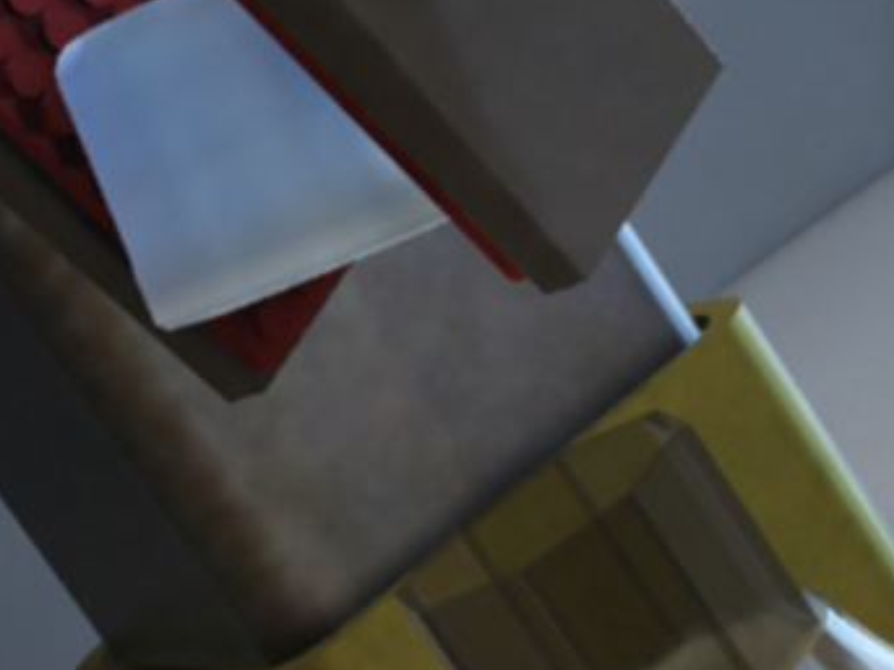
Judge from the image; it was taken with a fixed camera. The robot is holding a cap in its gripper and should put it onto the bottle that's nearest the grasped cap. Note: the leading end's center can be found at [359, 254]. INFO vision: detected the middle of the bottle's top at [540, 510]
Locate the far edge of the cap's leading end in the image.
[351, 252]
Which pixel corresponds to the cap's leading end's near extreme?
[366, 256]
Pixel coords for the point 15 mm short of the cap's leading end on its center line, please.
[279, 68]
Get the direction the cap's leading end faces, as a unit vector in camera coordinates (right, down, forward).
[0.38, 0.92, 0.11]
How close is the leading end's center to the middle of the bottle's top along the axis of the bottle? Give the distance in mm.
23.1 mm
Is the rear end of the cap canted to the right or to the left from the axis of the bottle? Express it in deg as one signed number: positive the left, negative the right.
-11
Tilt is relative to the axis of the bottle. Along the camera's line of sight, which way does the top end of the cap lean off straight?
Away from the camera
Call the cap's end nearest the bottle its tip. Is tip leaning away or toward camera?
toward
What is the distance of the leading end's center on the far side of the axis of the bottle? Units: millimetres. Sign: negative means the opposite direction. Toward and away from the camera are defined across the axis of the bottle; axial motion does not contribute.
4.2
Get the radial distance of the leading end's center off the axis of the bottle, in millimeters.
4.2 mm
